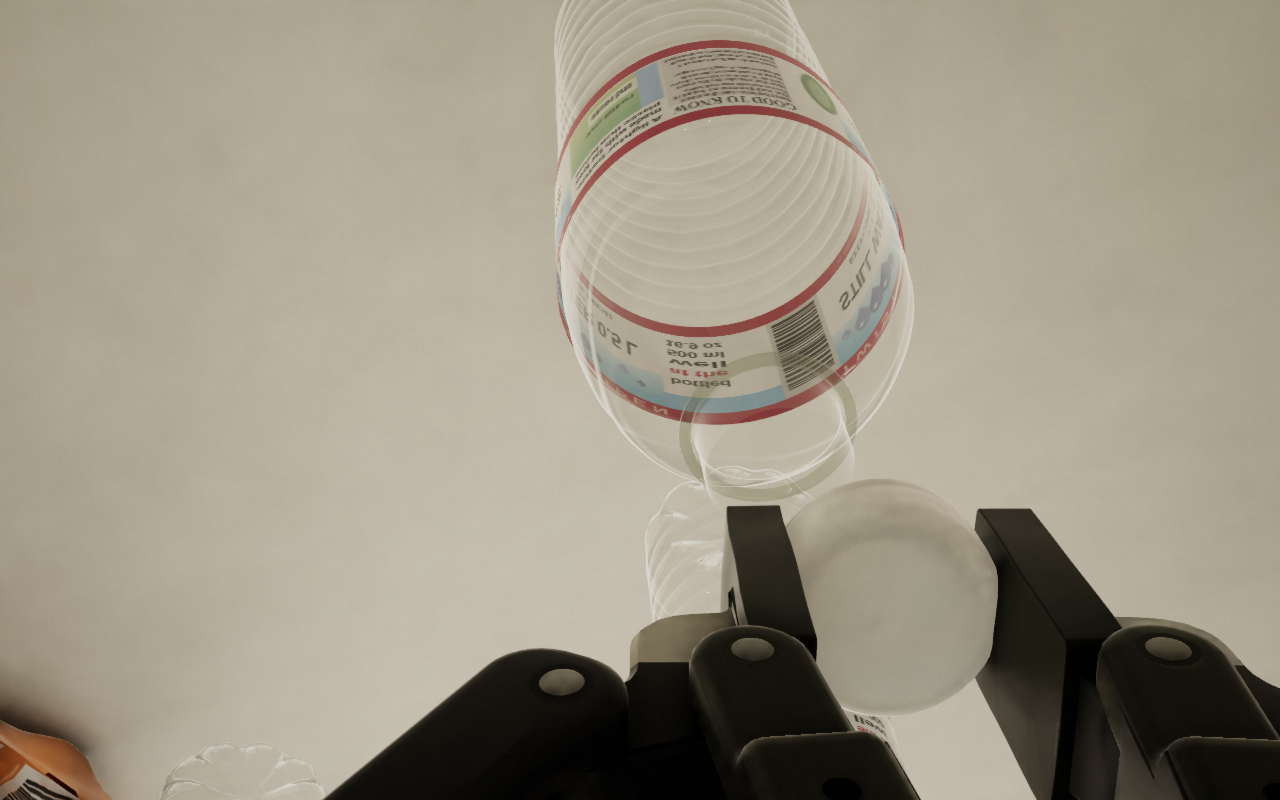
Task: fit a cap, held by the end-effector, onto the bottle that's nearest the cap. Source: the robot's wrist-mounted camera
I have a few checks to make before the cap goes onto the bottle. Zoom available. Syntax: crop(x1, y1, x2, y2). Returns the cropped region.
crop(610, 230, 1090, 710)
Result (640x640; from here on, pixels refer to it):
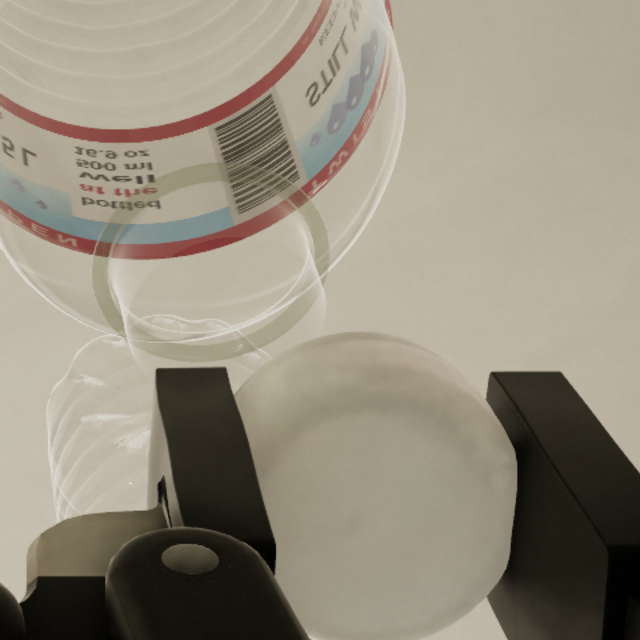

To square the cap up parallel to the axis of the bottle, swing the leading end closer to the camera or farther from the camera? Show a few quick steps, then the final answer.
Leading end at x=352, y=469
10 mm back along its center line: x=373, y=510
If it were straight, that would be at x=378, y=542
The difference has a component of 26.9 px closer to the camera
At about 7.73 px/mm, that's 26.9 / 7.73 = 3.5 mm
Its tail end leans asin(3.5 / 10) = 20° that way, so its leading end points farther from the camera
=> closer

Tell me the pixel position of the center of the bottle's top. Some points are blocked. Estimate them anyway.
x=226, y=320

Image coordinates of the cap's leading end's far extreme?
x=394, y=597

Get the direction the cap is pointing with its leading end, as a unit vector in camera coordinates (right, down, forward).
[-0.01, -0.24, 0.97]

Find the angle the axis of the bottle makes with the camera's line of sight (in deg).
38 deg

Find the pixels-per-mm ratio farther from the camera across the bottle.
7.1

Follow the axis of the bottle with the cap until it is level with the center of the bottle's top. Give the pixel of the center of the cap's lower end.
x=293, y=299
